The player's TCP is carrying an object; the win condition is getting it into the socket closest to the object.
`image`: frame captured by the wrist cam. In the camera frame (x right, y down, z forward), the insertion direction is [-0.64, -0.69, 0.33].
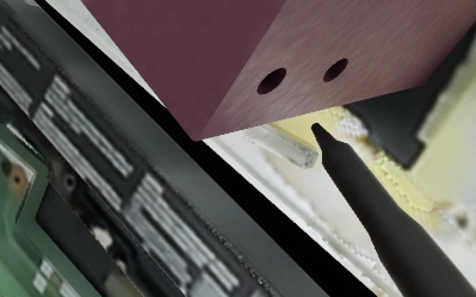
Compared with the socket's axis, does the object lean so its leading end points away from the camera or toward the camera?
away
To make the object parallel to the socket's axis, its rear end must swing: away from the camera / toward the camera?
away
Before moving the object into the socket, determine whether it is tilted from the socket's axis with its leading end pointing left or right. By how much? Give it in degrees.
right, 3.9°
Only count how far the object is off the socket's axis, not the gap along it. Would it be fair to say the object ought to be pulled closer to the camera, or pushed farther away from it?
pushed
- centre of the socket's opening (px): (271, 81)
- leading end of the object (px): (315, 126)
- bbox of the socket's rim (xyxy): [256, 67, 286, 95]
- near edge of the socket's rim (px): (266, 75)
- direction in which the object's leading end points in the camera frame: [-0.45, -0.56, 0.70]
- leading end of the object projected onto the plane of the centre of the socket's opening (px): (268, 74)
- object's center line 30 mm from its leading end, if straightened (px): (460, 290)
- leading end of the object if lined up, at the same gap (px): (317, 132)
